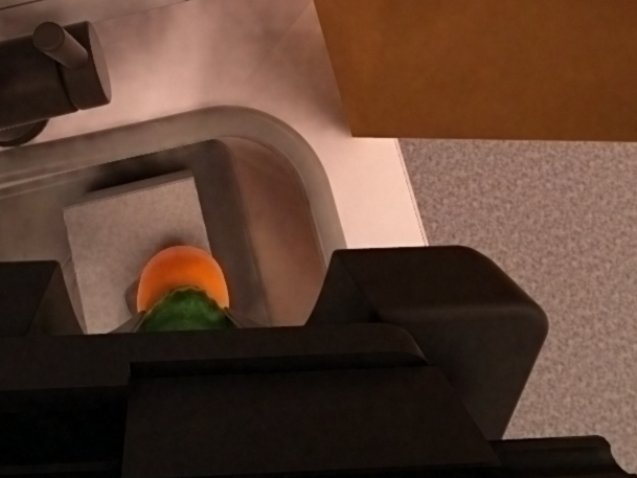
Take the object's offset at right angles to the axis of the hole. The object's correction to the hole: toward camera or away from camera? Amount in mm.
Away from camera, 16.4 mm.
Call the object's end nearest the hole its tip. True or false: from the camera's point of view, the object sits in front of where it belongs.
True
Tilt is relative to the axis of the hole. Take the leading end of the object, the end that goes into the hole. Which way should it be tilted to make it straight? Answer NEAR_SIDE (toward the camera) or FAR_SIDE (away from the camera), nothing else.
FAR_SIDE
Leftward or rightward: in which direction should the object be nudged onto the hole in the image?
Leftward
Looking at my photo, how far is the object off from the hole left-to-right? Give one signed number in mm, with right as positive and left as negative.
+9.9 mm
